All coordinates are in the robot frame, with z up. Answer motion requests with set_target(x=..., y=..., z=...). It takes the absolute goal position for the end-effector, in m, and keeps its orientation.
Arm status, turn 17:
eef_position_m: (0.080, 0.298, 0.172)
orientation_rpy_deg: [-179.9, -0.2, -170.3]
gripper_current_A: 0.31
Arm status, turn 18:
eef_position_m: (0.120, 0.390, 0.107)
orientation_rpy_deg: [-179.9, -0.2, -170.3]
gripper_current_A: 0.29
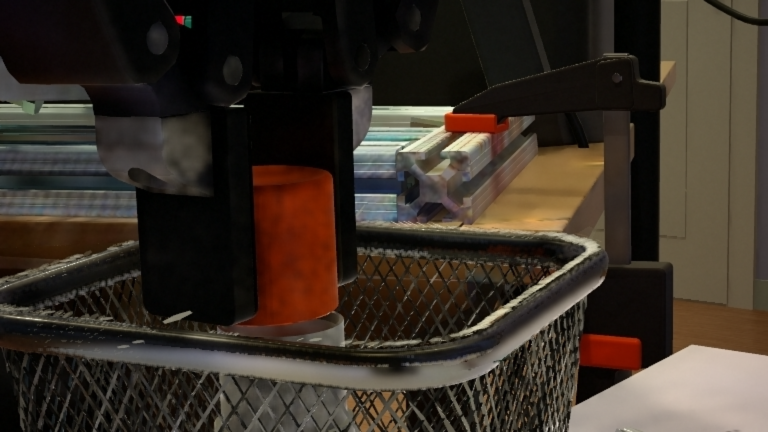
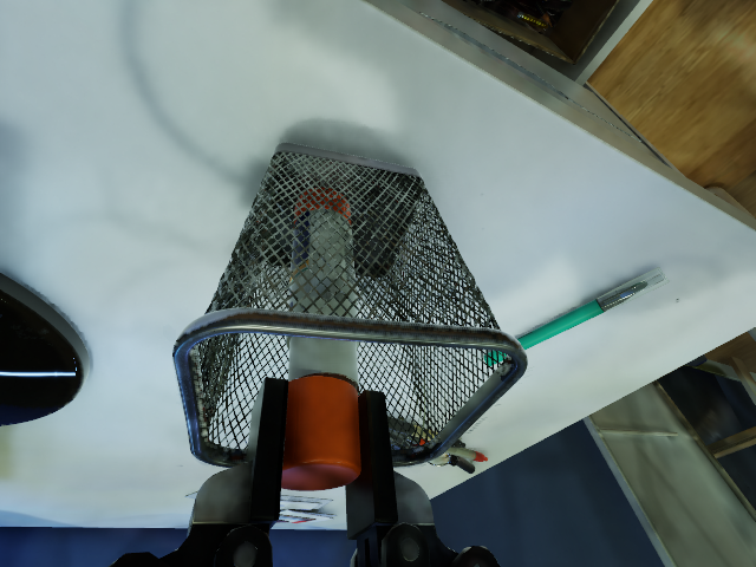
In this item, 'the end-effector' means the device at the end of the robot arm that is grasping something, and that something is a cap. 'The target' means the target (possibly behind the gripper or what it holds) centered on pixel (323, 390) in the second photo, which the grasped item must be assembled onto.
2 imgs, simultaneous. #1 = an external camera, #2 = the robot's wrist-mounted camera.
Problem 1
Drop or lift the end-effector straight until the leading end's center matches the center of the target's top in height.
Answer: set_target(x=0.120, y=0.390, z=0.104)
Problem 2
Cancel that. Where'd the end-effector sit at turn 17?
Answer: (0.080, 0.298, 0.172)
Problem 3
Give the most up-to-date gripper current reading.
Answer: 0.29 A
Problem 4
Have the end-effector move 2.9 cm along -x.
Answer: set_target(x=0.091, y=0.390, z=0.107)
